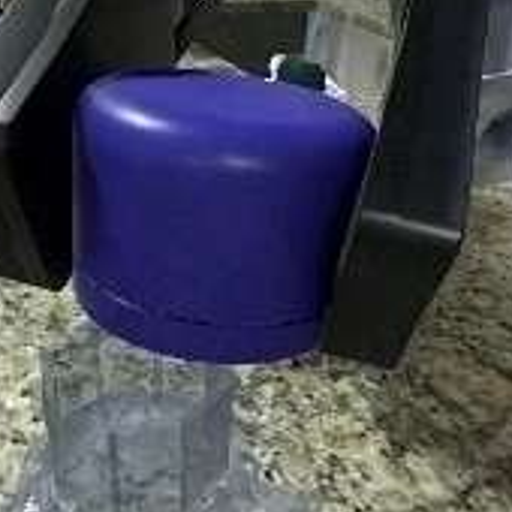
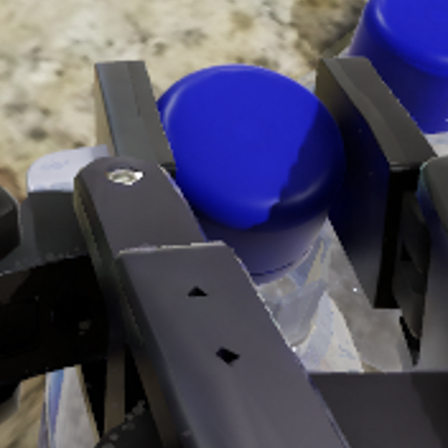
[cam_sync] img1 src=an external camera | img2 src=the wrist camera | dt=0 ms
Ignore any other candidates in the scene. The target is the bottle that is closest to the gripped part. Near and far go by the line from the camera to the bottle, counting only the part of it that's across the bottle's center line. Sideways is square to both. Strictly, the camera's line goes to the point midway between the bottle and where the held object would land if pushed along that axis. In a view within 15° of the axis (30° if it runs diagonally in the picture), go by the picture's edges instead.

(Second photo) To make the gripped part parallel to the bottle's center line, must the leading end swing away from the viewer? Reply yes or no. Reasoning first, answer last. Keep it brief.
Leading end at (225, 204)
20 mm back along its center line: (248, 133)
If it were straight, that would be at (250, 121)
The difference has a component of 11.8 px toward the viewer
At about 4.92 px/mm, that's 11.8 / 4.92 = 2.4 mm
Its top leans asin(2.4 / 20) = 7° that way, so its leading end points away from the viewer
So: no
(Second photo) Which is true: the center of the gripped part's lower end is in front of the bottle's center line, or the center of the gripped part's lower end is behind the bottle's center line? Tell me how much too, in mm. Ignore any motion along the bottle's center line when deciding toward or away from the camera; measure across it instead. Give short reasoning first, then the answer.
The second photo: leading end at (225, 204), bottle at (263, 243)
The first photo: leading end at (211, 292), bottle at (136, 365)
Let g be the gap along the axis, d the offset away from the second photo's camera, and s the offset to the right in the second photo
s ≈ -7.5 mm
In the second photo it looks 3.6 mm out along the axis: 0.62 g + 0.78 d + 0.03 s = 3.6
In the first photo it looks 7.7 mm out along the axis: 0.78 g - 0.44 d + 0.44 s = 7.7
Solving: g = 11.6 mm, d = -4.4 mm
So: 4.4 mm in front
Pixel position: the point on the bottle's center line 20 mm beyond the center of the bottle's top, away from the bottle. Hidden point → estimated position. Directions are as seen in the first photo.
(130, 213)
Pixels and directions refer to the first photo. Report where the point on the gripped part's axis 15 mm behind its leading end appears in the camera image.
(227, 154)
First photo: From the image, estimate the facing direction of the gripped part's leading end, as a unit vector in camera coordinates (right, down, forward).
[-0.13, 0.84, 0.53]
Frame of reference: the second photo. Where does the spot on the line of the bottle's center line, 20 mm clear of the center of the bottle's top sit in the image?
(290, 168)
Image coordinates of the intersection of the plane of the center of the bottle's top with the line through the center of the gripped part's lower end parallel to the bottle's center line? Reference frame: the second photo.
(212, 247)
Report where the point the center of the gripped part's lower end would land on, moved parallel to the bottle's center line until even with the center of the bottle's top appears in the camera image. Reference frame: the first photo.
(207, 374)
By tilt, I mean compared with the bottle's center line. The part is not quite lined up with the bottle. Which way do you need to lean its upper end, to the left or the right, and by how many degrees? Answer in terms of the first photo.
To the left, 4°
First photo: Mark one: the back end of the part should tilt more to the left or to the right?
left
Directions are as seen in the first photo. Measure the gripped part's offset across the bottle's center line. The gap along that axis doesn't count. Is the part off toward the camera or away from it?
toward
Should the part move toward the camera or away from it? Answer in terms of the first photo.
away
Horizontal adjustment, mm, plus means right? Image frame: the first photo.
-8.5 mm
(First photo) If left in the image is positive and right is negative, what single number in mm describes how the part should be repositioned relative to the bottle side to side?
+8.5 mm
